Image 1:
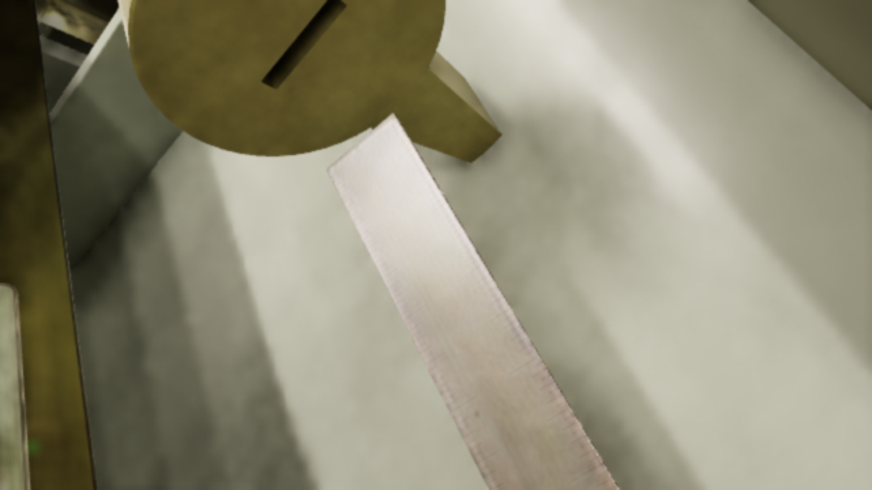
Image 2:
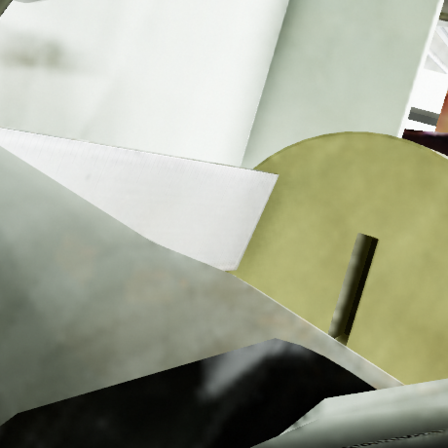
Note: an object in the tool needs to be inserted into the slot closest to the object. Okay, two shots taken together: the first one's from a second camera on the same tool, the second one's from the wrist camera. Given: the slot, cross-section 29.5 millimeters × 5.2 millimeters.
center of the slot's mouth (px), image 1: (303, 44)
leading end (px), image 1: (360, 141)
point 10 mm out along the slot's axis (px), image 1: (314, 69)
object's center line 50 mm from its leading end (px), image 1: (441, 289)
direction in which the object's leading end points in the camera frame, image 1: [-0.45, -0.80, 0.40]
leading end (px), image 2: (255, 221)
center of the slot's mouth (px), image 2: (351, 292)
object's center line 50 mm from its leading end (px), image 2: (156, 217)
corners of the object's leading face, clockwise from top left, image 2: (275, 172), (279, 174), (236, 270), (232, 268)
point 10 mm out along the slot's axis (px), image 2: (342, 296)
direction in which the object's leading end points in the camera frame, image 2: [0.50, 0.07, 0.86]
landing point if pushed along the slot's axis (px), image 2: (272, 220)
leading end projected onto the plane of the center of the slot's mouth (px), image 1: (344, 108)
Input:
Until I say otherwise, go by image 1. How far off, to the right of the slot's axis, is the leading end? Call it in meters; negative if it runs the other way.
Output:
0.003
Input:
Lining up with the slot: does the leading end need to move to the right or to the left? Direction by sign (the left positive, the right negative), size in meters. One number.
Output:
0.003
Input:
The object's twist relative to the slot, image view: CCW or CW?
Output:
CW
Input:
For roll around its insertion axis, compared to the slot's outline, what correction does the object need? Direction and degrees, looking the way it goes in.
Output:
Counterclockwise 8°
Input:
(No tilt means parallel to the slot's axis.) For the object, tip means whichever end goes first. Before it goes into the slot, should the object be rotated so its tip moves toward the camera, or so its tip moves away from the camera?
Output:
It should be rotated so its tip moves away from the camera.
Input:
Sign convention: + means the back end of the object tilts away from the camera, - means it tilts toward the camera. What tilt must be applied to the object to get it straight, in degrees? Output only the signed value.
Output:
-6
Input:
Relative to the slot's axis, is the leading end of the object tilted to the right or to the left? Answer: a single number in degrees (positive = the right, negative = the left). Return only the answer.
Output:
-3
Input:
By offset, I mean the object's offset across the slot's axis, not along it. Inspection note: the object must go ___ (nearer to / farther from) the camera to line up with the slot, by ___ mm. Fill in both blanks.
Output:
Nearer to, 26 mm
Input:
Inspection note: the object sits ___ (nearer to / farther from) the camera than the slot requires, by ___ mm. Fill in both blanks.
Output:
Farther from, 26 mm
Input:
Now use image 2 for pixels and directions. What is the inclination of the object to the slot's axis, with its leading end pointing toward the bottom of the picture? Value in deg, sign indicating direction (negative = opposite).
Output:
2
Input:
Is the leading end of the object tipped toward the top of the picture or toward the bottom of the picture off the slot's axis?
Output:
down
